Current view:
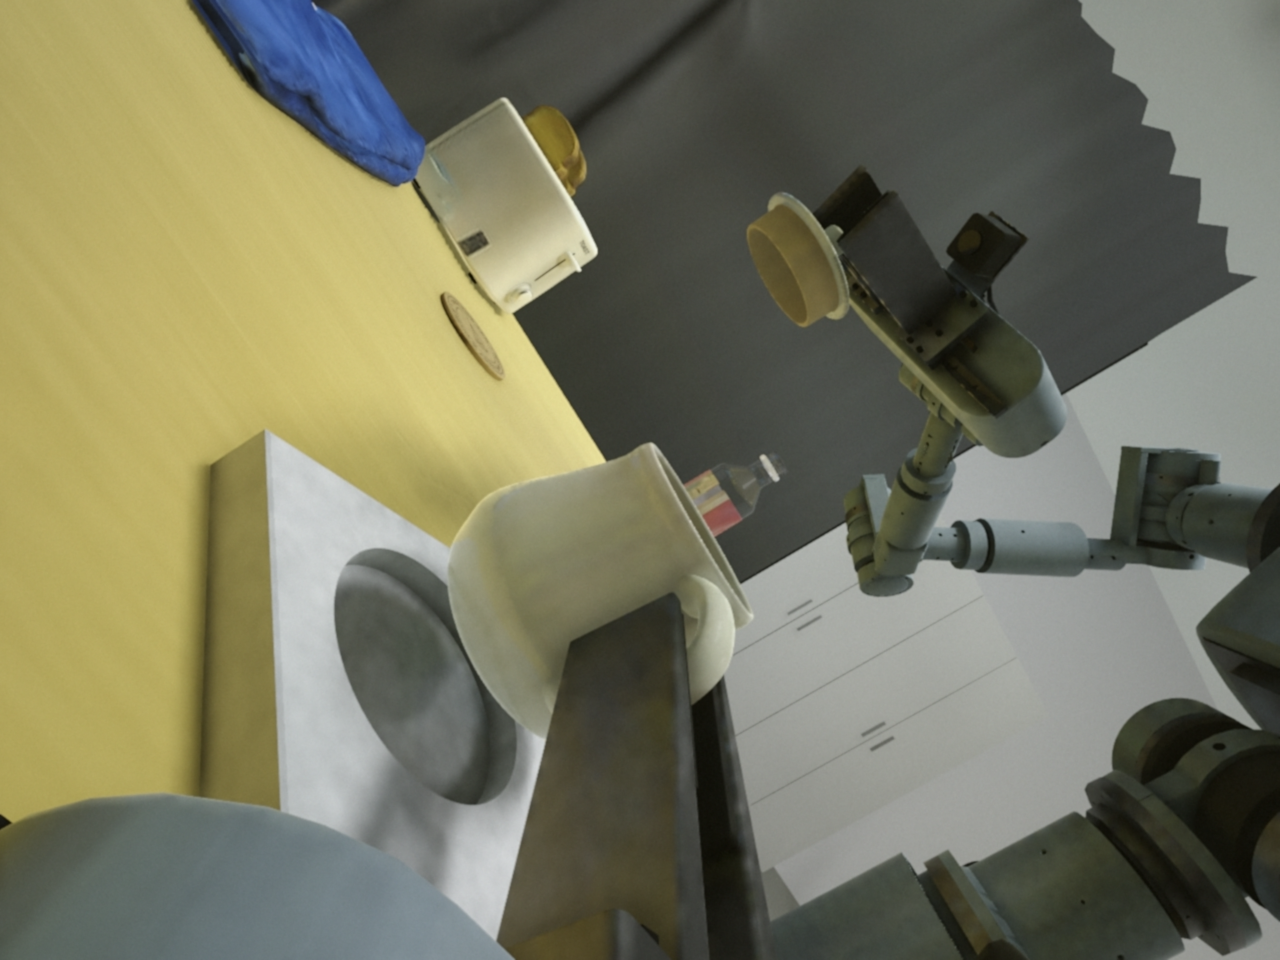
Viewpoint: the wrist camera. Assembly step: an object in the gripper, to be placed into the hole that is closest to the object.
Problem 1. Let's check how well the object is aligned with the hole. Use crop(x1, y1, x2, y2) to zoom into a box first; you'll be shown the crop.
crop(130, 360, 730, 960)
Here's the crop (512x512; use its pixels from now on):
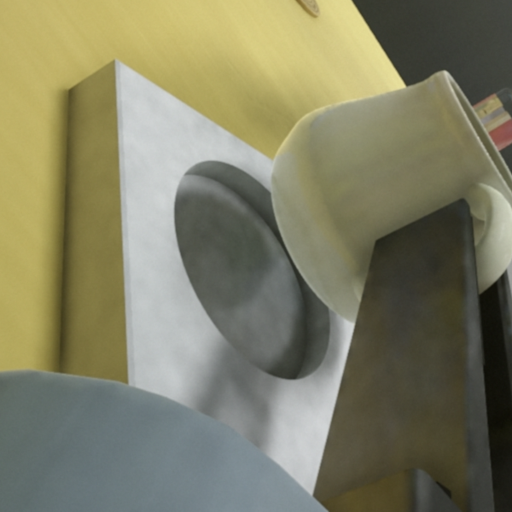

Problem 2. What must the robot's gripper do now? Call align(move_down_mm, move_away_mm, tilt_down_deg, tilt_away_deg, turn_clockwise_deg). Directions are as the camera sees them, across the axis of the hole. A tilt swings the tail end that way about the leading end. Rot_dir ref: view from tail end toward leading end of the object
align(-4.4, -12.1, -1, 2, 0)
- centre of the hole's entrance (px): (262, 261)
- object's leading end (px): (324, 237)
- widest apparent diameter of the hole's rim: 240 px
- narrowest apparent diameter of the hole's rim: 122 px
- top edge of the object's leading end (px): (283, 160)
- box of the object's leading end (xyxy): [267, 160, 373, 323]
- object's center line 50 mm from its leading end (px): (438, 172)
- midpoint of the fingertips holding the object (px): (440, 251)
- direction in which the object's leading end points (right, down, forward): [-0.86, 0.51, 0.11]

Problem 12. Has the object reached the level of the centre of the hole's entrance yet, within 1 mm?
no
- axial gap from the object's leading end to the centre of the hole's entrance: 20 mm
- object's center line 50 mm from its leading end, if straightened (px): (438, 169)
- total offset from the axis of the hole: 13 mm
